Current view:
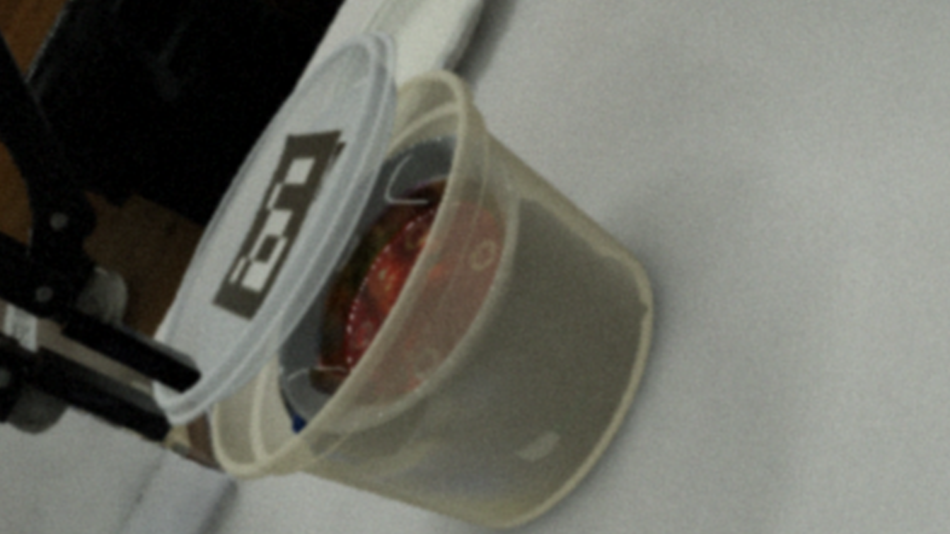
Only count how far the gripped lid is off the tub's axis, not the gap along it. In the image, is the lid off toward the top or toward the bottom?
Top
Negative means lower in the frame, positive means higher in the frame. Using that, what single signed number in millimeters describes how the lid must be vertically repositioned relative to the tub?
-2 mm
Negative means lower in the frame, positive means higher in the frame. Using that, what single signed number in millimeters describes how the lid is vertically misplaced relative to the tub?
+2 mm
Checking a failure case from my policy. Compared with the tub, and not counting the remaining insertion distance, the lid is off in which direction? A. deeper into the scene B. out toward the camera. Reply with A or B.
A
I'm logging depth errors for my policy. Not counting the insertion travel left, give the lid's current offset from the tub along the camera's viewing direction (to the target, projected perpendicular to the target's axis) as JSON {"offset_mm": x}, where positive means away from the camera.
{"offset_mm": 33}
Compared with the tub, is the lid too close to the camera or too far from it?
Too far
